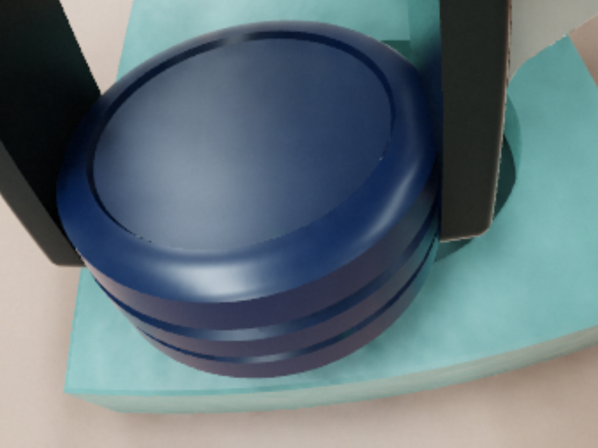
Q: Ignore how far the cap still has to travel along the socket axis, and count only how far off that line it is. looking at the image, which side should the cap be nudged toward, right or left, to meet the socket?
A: right
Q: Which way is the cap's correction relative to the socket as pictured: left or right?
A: Right
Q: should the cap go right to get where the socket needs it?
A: yes
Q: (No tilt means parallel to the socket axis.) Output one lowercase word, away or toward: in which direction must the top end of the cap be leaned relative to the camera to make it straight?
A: toward
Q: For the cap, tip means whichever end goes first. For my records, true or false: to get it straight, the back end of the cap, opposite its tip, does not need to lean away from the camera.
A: True
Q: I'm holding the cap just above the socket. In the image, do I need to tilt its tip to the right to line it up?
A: Yes
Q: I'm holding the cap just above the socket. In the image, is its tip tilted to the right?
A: No
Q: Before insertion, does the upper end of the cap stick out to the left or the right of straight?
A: right
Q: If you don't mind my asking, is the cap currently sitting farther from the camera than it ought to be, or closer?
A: closer
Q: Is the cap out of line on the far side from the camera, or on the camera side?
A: On the camera side, 14.0 mm.
